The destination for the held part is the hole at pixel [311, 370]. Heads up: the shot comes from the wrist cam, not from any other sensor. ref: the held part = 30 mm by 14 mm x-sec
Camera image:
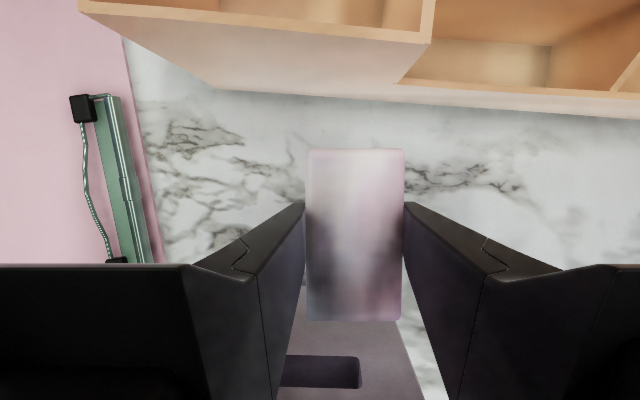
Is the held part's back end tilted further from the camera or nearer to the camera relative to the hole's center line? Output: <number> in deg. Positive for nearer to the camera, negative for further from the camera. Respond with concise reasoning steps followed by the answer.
If it were straight, the held part would be seen about 64° from end-on
It's seen about 66° from end-on
Its back end leans 66 - 64 = 2° further from the camera, so its leading end points nearer to the camera
Answer: -2
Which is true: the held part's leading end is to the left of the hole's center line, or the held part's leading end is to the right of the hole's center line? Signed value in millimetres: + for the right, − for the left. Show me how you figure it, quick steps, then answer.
Leading end at [352, 313], hole at [311, 370]
Gap along the axis ≈ 18.4 mm
Pushed straight in, it lands at [351, 364]
Its miss has a component of 39.8 px to the right
Scale that way ≈ 2.99 px/mm
Offset = 39.8 / 2.99 = 13.3 mm
Answer: 13.3
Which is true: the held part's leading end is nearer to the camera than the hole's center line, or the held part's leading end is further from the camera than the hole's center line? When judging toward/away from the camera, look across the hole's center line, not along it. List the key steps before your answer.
Leading end at [352, 313], hole at [311, 370]
Gap along the axis ≈ 18.4 mm
Pushed straight in, it lands at [351, 364]
Its miss has a component of 6.7 px further from the camera
Scale that way ≈ 1.88 px/mm
Offset = 6.7 / 1.88 = 3.6 mm
Answer: Further
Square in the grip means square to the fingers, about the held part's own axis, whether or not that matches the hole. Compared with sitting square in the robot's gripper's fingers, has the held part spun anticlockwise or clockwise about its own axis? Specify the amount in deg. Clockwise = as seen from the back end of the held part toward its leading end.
Anticlockwise, 3°
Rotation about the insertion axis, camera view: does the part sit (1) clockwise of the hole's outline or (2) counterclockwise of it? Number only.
2
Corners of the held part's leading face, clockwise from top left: [307, 305], [392, 304], [402, 323], [306, 323]
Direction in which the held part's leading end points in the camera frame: [0.00, 0.99, 0.10]
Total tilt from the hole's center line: 2°
